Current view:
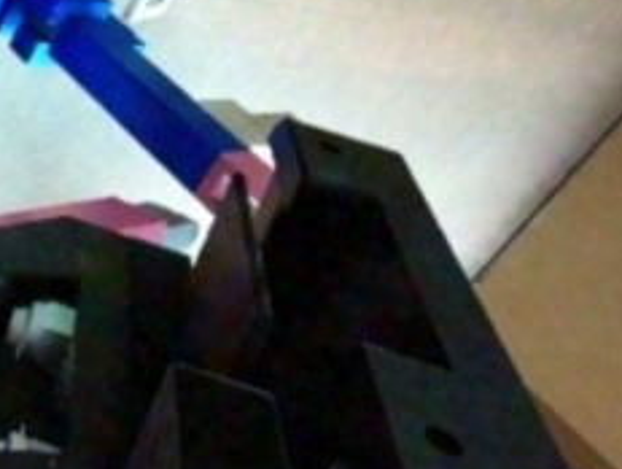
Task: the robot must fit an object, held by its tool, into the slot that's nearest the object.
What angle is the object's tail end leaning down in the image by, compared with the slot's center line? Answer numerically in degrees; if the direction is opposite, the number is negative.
+2
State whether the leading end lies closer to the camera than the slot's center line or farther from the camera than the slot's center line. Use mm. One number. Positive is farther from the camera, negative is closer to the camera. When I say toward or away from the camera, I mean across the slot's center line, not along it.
+10.3
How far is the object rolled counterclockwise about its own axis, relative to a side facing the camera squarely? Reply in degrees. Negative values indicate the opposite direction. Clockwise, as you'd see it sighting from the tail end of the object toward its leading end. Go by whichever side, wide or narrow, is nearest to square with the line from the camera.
-29
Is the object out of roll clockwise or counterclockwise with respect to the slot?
Counterclockwise
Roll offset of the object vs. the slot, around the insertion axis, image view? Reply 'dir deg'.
ccw 23
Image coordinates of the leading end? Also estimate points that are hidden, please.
(181, 222)
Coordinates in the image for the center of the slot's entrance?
(246, 213)
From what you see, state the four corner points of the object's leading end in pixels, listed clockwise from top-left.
(163, 203), (203, 220), (199, 241), (160, 223)
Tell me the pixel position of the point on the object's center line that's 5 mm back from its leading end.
(164, 225)
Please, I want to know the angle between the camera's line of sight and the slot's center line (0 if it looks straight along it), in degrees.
34°
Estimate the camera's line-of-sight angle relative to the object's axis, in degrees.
41°
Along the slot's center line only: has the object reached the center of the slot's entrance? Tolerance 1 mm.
No
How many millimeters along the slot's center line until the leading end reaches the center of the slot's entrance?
8.1 mm
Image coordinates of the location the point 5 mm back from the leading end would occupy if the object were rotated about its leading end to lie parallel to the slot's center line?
(165, 224)
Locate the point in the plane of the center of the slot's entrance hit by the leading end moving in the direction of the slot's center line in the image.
(204, 218)
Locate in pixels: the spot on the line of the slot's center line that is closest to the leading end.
(223, 216)
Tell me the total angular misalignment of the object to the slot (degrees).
4°
